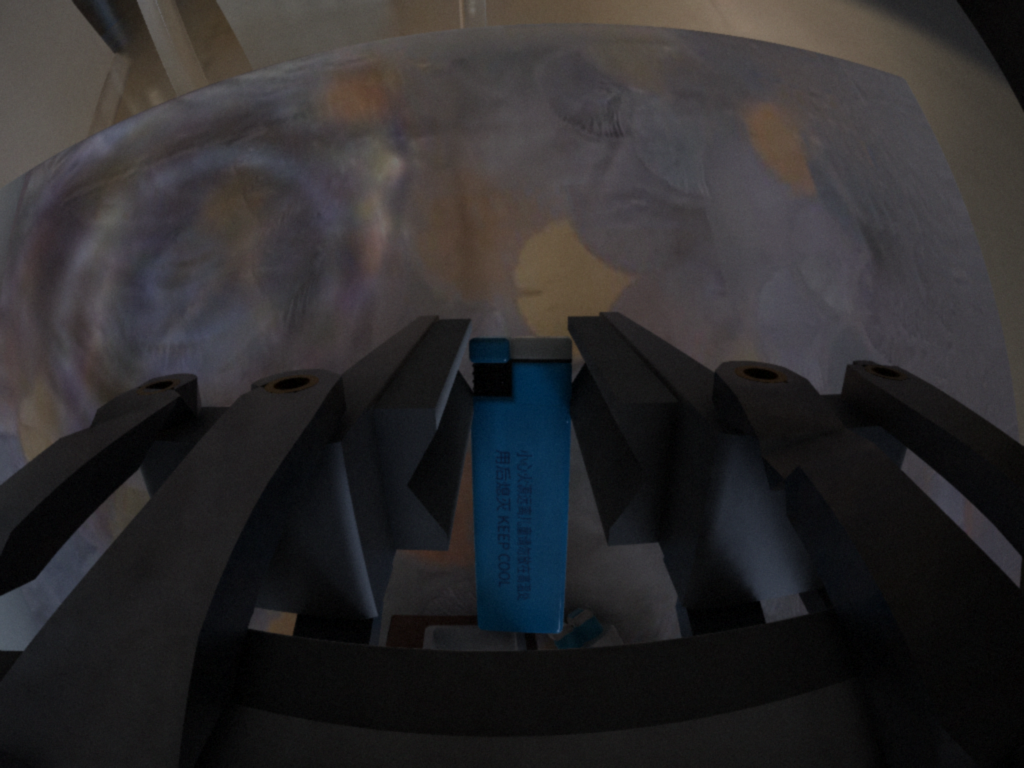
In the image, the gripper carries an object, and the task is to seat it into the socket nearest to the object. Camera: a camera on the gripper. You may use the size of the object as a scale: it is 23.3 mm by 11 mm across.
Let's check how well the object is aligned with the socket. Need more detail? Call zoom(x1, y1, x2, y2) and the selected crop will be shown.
zoom(280, 220, 750, 690)
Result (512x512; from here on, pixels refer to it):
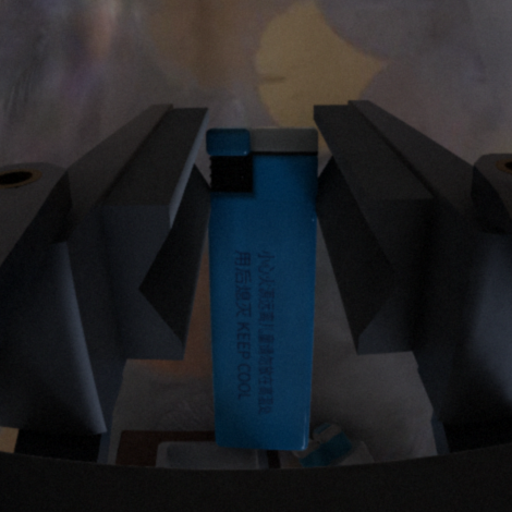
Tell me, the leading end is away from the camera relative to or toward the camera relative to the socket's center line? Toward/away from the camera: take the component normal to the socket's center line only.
toward
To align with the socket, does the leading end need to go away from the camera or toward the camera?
away
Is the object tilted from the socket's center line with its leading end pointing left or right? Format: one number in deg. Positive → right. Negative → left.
0
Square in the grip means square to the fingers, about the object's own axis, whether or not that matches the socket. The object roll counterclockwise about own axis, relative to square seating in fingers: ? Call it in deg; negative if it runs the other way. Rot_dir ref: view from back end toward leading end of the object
-5
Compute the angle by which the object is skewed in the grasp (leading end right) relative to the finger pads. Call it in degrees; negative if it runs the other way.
-1
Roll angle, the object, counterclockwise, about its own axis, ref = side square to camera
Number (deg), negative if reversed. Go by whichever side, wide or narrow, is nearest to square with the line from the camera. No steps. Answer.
-4
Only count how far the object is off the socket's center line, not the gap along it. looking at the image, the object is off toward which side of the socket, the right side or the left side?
the right side
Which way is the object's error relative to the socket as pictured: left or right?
Right
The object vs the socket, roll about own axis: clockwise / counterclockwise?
clockwise
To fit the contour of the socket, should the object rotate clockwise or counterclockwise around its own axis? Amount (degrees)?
counterclockwise, 9°
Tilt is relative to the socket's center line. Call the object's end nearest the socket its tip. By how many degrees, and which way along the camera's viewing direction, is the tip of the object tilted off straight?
4° toward the camera
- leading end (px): x=262, y=439
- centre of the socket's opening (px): x=211, y=459
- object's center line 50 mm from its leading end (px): x=263, y=257
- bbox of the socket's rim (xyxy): [164, 443, 259, 474]
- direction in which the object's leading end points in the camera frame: [0.00, 0.99, 0.15]
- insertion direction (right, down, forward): [0.00, 0.97, 0.23]
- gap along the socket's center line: 8.4 mm
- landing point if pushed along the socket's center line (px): x=262, y=461
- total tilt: 4°
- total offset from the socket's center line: 13.5 mm
